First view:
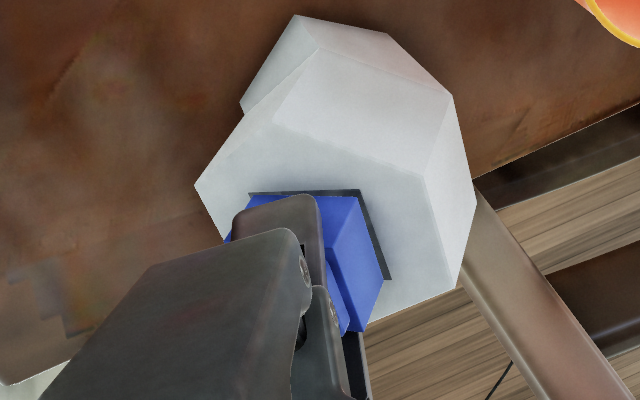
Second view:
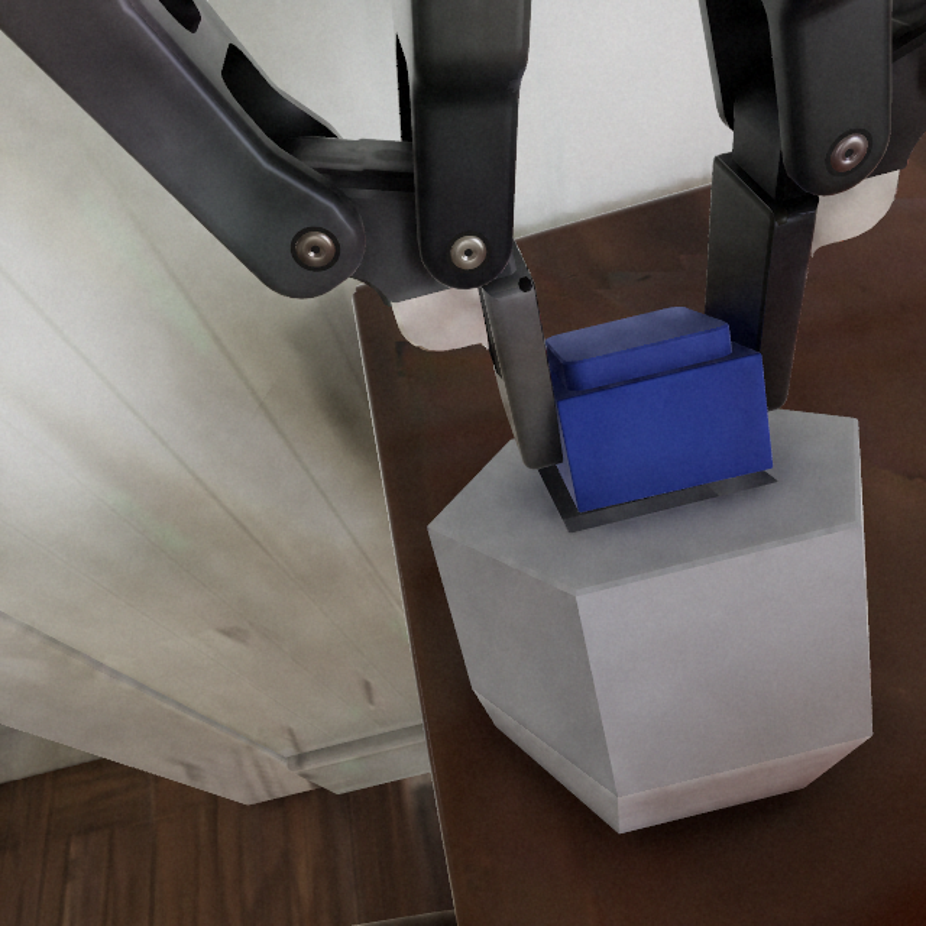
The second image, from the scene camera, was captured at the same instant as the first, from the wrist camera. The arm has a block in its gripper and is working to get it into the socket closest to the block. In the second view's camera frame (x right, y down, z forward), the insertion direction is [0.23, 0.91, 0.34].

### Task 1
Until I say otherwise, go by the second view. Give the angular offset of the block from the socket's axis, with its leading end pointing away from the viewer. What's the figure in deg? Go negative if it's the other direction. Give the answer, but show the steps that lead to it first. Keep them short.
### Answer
If it were straight, the block would be seen about 67° from end-on
It's seen about 69° from end-on
Its rear end leans 69 - 67 = 2° away from the viewer, so its leading end points toward the viewer
Answer: -2
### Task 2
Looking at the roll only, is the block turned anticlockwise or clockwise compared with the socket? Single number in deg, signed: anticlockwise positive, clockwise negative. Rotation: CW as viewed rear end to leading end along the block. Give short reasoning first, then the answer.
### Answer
Across its leading end, its midline runs from (562, 480) to (735, 440)
Matched to the socket, that would run from (563, 481) to (734, 439)
So it's rolled about 2° clockwise
Answer: -2
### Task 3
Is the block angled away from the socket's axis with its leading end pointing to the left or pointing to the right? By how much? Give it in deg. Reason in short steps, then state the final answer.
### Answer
Leading end at (649, 460)
20 mm back along its center line: (631, 352)
If it were straight, that would be at (632, 353)
The difference has a component of 0.5 px to the left
At about 6.05 px/mm, that's 0.5 / 6.05 = 0.1 mm
Its rear end leans asin(0.1 / 20) = 0° that way
Answer: 0 degrees
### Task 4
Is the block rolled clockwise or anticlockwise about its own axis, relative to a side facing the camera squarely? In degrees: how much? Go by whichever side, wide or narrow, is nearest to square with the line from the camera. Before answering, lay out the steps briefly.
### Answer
Across its leading end, its midline runs from (562, 480) to (735, 440)
Square to the camera, that would run from (561, 474) to (741, 446)
So it's rolled about 12° anticlockwise
Answer: anticlockwise, 12 degrees
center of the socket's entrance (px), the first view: (320, 236)
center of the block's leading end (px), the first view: (319, 237)
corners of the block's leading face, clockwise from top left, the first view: (253, 193), (357, 196), (384, 280), (288, 272)
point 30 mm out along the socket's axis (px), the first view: (281, 318)
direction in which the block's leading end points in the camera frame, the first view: [0.36, -0.65, 0.67]
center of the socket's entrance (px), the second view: (641, 470)
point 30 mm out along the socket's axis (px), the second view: (614, 307)
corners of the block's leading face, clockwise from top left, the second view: (550, 454), (705, 417), (774, 468), (578, 513)
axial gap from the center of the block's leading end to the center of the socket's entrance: 1.9 mm
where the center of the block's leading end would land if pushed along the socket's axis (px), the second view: (650, 470)
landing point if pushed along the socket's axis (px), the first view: (321, 233)
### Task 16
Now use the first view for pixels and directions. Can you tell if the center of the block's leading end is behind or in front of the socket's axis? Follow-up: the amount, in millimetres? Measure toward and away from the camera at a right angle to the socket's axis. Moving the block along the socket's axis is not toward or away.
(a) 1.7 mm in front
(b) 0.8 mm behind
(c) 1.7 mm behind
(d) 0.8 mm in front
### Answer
a
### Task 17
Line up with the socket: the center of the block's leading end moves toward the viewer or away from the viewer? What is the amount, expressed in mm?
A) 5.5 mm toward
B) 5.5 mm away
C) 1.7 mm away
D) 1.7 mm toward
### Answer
C
